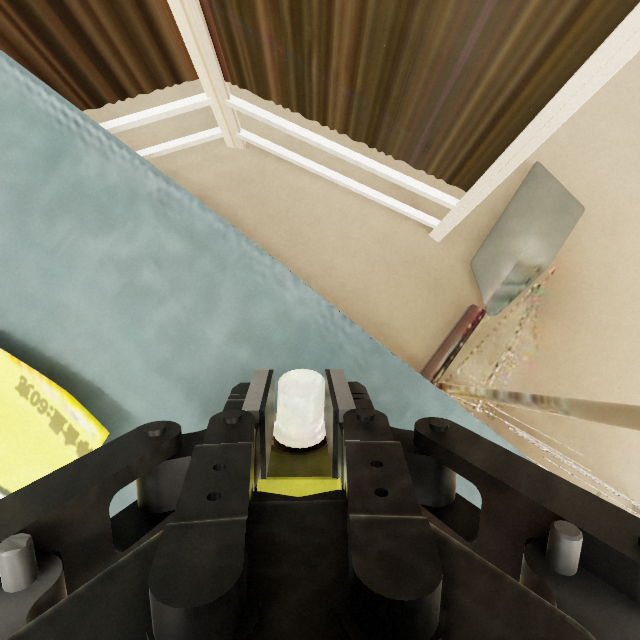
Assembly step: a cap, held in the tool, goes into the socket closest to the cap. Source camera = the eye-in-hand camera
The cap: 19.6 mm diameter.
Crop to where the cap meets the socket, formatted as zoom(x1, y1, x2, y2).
zoom(220, 360, 350, 490)
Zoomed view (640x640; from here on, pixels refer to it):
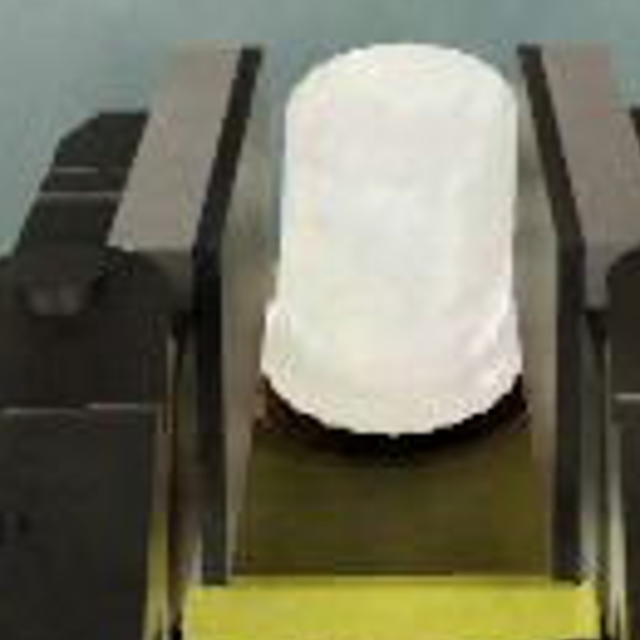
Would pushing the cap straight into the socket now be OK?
Not yet. Swing the cap's tail end 4° to the left and 11° away from the viewer, pivoting on its leading end. Move the cap 3.1 mm away from the viewer. Then guide it straight in.
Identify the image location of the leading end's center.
(392, 358)
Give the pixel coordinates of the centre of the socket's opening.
(396, 391)
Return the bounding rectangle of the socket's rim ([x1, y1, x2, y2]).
[256, 332, 535, 457]
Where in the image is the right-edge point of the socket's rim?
(535, 379)
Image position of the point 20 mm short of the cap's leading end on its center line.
(393, 123)
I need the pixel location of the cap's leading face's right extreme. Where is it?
(525, 353)
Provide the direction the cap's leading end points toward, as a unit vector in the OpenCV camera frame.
[-0.02, 0.94, 0.35]
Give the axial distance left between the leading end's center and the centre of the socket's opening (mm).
4.2 mm
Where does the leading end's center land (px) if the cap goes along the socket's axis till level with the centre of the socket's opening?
(396, 410)
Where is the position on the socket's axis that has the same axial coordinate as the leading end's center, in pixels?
(392, 340)
